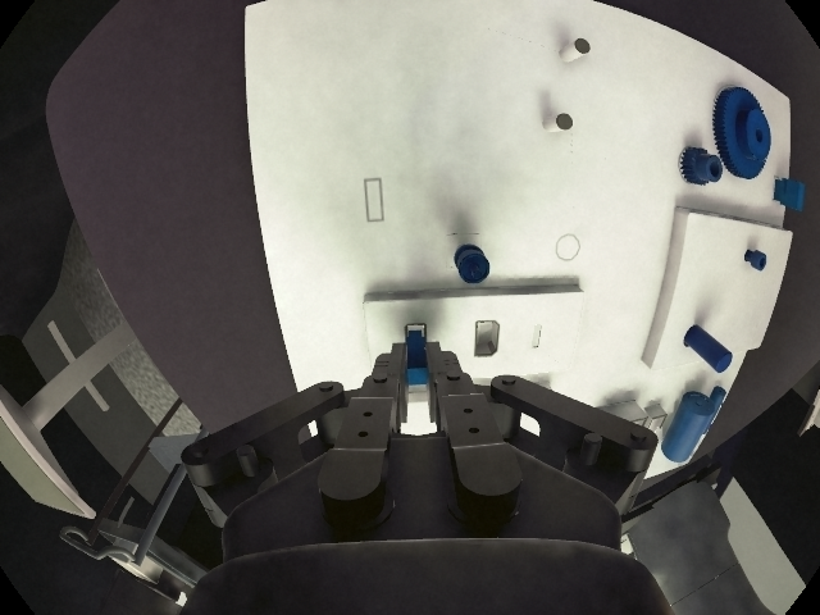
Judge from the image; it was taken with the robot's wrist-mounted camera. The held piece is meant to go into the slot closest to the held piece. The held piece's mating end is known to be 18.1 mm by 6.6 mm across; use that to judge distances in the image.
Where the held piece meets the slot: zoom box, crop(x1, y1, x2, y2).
crop(360, 270, 490, 400)
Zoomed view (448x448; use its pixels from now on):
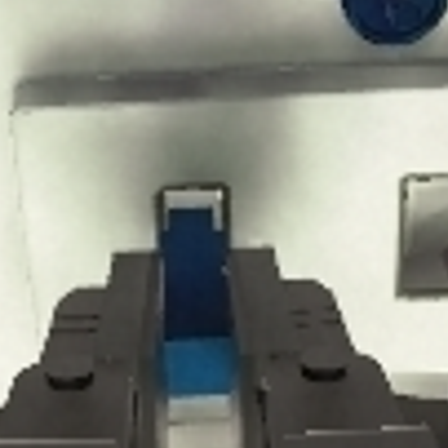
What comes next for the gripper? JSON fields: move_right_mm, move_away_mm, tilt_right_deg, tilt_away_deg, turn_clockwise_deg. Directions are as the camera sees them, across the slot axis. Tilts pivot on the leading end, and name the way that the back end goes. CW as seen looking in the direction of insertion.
{"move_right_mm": 0.0, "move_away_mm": 0.0, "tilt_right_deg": 0, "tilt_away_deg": -2, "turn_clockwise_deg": 2}
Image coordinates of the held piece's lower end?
(195, 258)
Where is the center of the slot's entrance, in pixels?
(195, 250)
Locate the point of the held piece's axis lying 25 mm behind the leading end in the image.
(201, 363)
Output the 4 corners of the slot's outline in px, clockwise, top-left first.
(163, 191), (222, 188), (226, 304), (170, 307)
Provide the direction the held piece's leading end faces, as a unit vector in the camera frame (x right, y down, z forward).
[-0.01, -0.45, 0.89]
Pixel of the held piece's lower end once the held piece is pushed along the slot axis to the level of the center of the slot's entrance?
(195, 249)
